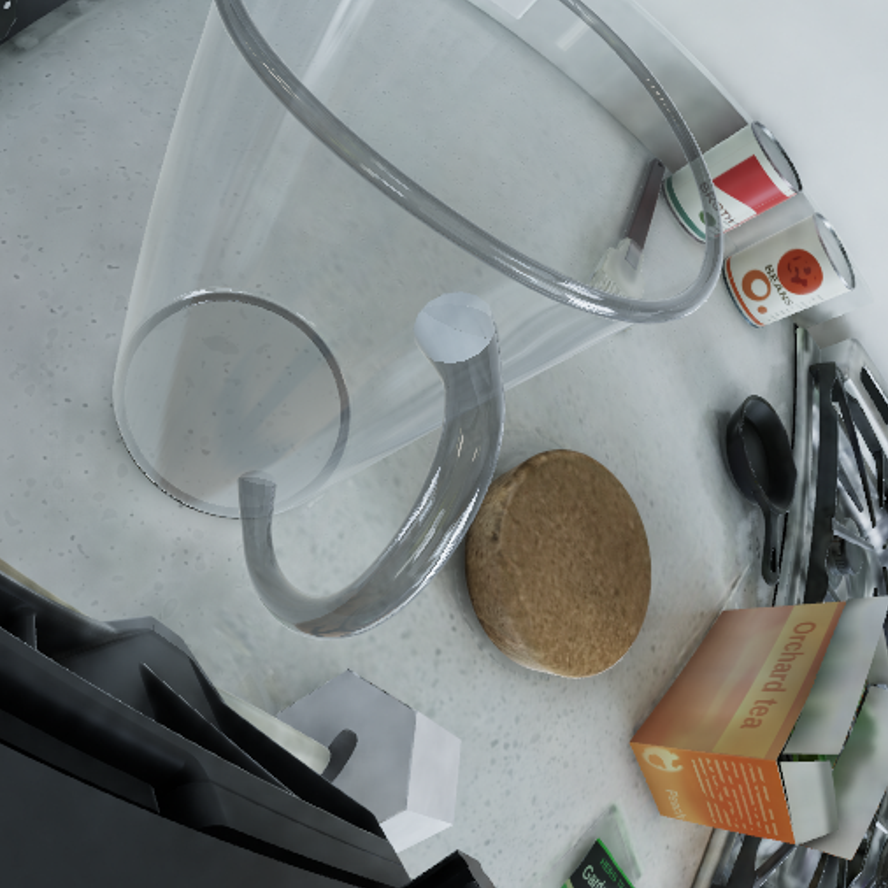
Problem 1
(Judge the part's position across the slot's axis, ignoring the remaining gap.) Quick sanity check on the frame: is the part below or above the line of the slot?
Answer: Below
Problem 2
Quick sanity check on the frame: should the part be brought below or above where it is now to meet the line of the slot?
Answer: Above
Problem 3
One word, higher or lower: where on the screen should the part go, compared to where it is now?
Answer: higher
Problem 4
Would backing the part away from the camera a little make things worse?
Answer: No
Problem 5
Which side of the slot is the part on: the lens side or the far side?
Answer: the lens side
